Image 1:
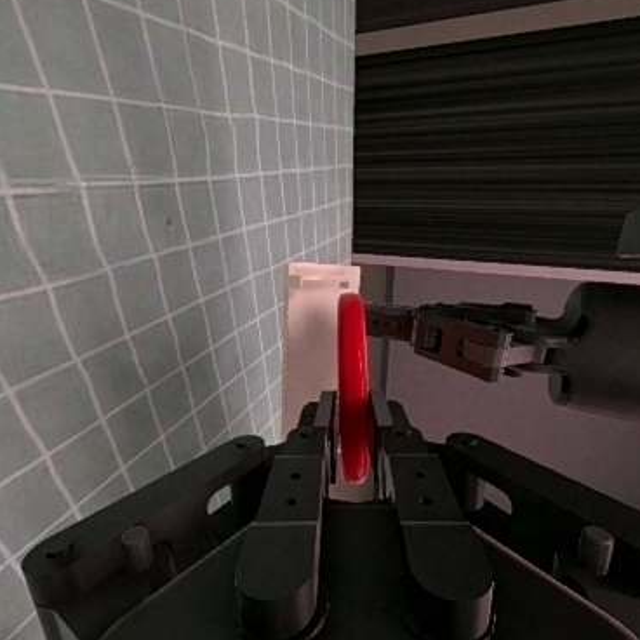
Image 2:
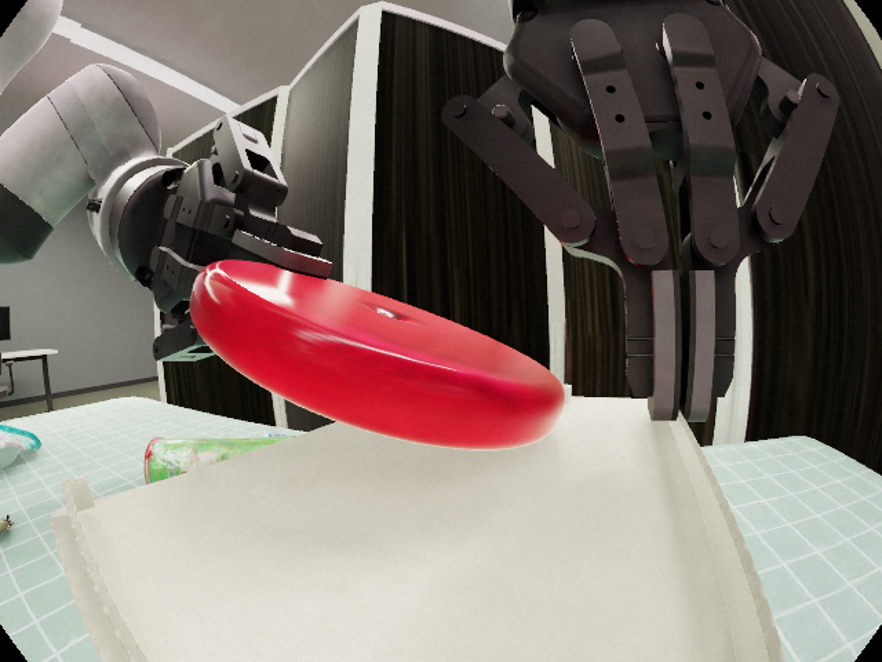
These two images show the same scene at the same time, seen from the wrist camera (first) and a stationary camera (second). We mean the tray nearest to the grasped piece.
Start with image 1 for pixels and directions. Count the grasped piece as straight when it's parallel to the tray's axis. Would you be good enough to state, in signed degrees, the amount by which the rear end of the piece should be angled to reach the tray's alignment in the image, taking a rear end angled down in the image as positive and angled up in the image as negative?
+13°

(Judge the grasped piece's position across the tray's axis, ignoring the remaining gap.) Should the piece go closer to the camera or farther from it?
Farther

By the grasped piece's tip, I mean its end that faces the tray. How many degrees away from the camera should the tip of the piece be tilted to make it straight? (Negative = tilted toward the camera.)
18°

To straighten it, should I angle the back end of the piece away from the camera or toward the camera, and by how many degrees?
Toward the camera, 18 degrees

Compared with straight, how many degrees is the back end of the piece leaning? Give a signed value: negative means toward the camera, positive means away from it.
+18°
